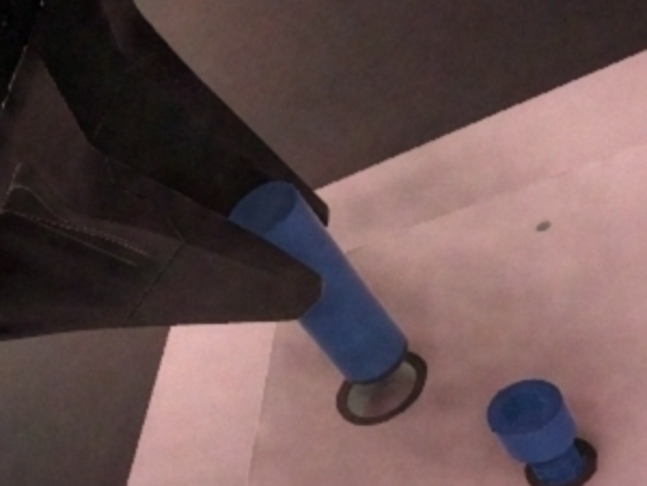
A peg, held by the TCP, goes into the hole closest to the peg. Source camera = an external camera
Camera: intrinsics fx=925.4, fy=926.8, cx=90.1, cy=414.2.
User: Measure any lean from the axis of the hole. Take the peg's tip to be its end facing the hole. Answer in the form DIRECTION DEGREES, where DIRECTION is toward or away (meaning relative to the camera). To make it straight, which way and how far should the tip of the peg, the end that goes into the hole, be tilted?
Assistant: toward 4
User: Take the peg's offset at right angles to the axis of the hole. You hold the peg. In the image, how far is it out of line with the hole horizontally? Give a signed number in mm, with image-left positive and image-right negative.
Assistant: -3 mm
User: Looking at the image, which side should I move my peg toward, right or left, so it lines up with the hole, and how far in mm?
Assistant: Left, 3 mm
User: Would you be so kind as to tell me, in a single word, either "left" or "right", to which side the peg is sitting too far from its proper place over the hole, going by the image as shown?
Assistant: right
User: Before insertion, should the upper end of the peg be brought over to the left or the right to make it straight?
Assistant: right
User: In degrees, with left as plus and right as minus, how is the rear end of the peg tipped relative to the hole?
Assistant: +2°
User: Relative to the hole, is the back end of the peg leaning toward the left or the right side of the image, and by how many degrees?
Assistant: Toward the left side, 2 degrees
